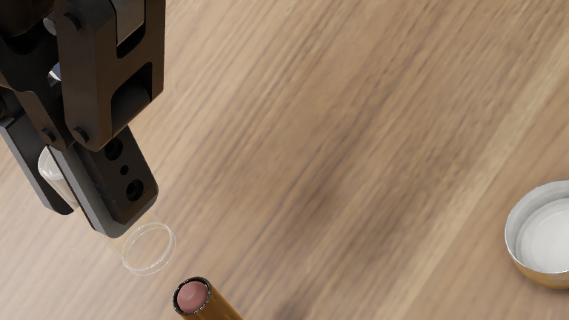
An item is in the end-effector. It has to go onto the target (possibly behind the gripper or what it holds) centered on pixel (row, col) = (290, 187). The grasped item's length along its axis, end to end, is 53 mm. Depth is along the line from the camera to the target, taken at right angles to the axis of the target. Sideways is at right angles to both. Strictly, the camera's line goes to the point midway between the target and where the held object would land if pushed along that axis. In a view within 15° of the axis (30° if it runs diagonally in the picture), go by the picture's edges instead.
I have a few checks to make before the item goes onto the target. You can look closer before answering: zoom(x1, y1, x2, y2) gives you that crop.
zoom(100, 150, 270, 320)
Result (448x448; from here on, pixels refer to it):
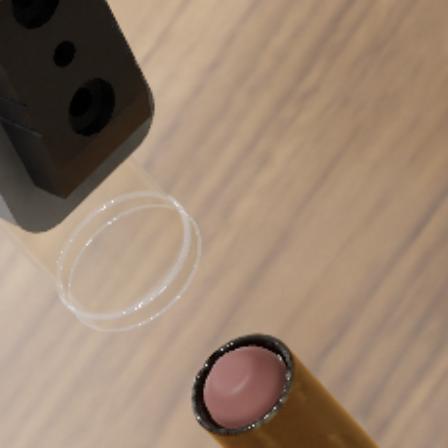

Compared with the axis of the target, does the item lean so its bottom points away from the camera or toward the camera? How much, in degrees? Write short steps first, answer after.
Bottom at (135,268)
10 mm back along its center line: (94,223)
If it were straight, that would be at (93,224)
The difference has a component of 0.4 px away from the camera
At about 5.86 px/mm, that's 0.4 / 5.86 = 0.1 mm
Its top leans asin(0.1 / 10) = 1° that way, so its bottom points toward the camera
Final answer: Toward, 1°

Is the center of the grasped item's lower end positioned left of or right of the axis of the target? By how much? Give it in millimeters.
Right, 0.3 mm

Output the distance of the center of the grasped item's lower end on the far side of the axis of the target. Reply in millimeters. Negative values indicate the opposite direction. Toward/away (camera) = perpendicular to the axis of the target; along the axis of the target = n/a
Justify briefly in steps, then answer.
Bottom at (135,268), target at (230,371)
Gap along the axis ≈ 32.1 mm
Pushed straight on, it lands at (259,398)
Its miss has a component of 40.1 px toward the camera
Scale that way ≈ 5.77 px/mm
Offset = 40.1 / 5.77 = 6.9 mm
Final answer: -6.9
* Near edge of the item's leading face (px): (171,306)
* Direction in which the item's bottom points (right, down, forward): [0.41, 0.58, 0.70]
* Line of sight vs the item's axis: 46°
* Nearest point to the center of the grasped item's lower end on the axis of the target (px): (105,240)
